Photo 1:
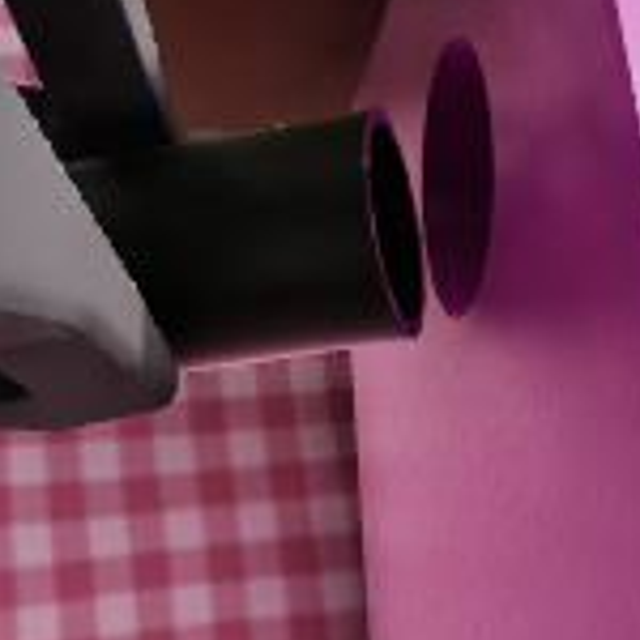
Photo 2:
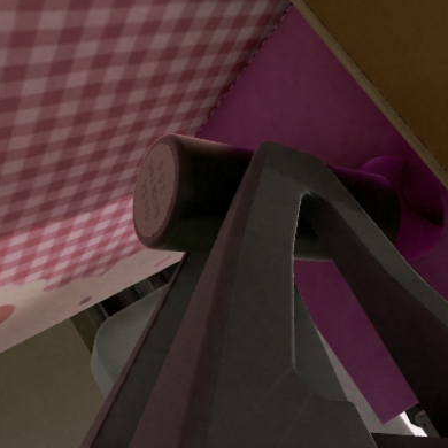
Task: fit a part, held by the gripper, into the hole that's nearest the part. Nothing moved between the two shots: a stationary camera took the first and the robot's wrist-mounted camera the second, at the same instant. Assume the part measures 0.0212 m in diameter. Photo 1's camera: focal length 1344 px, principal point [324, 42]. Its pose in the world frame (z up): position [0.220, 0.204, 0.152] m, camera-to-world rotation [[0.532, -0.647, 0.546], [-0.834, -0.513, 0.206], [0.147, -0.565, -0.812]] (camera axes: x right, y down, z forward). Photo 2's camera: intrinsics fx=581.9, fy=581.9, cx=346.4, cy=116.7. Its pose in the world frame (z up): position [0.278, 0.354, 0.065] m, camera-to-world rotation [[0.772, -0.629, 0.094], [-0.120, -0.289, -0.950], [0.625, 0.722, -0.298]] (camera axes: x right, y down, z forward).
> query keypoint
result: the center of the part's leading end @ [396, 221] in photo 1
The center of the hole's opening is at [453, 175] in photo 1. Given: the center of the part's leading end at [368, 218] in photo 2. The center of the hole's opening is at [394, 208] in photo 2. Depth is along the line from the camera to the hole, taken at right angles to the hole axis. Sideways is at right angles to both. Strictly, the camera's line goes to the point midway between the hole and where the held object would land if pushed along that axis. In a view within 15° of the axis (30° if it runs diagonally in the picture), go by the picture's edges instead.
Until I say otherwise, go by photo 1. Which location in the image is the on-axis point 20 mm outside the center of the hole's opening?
[237, 171]

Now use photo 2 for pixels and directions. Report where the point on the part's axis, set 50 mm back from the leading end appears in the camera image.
[171, 191]

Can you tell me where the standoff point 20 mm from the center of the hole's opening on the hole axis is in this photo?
[348, 233]

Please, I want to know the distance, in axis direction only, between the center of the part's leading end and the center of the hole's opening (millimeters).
5.4 mm

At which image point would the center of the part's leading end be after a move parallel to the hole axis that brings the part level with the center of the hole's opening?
[380, 212]

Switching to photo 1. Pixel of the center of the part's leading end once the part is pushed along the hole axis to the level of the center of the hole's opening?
[454, 221]

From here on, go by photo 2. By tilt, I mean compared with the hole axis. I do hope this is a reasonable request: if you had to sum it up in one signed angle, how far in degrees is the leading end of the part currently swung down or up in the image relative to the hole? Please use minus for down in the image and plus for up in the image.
-25°

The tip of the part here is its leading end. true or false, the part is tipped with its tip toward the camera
true

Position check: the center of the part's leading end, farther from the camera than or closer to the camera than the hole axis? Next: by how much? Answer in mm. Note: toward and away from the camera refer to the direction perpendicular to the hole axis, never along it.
farther, 4.1 mm

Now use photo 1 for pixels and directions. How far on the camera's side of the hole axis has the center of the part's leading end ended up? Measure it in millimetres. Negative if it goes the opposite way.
0.2
